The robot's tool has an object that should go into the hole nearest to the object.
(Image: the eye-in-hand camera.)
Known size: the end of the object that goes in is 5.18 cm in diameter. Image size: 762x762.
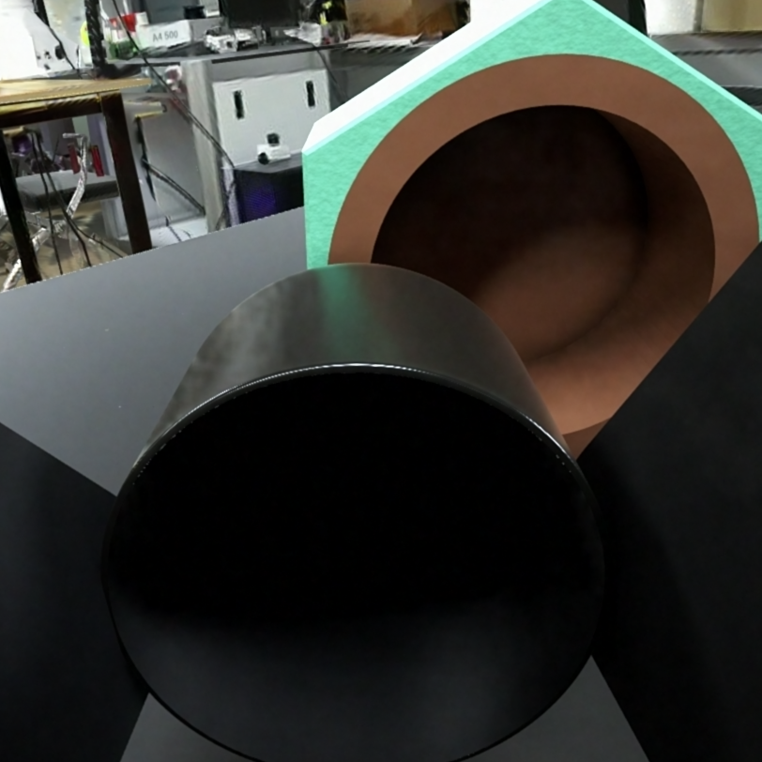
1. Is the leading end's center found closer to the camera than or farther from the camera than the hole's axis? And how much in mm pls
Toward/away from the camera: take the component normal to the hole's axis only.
8.5 mm farther
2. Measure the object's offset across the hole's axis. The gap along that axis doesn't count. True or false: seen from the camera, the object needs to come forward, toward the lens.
True
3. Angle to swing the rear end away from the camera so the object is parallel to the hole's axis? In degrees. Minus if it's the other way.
2
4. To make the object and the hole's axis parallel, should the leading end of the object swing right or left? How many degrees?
1° right
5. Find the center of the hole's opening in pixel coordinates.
[539, 288]
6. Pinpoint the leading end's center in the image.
[357, 392]
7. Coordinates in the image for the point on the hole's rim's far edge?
[567, 433]
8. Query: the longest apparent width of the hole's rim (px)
358
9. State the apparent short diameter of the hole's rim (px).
320
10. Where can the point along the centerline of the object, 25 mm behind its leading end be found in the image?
[356, 466]
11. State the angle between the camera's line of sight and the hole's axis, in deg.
22
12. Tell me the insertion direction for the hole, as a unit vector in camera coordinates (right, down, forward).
[0.01, -0.45, 0.89]
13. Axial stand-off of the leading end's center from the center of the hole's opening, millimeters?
2.6 mm
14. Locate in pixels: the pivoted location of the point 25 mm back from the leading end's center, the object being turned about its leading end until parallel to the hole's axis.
[355, 471]
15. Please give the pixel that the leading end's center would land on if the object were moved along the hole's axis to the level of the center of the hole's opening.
[357, 386]
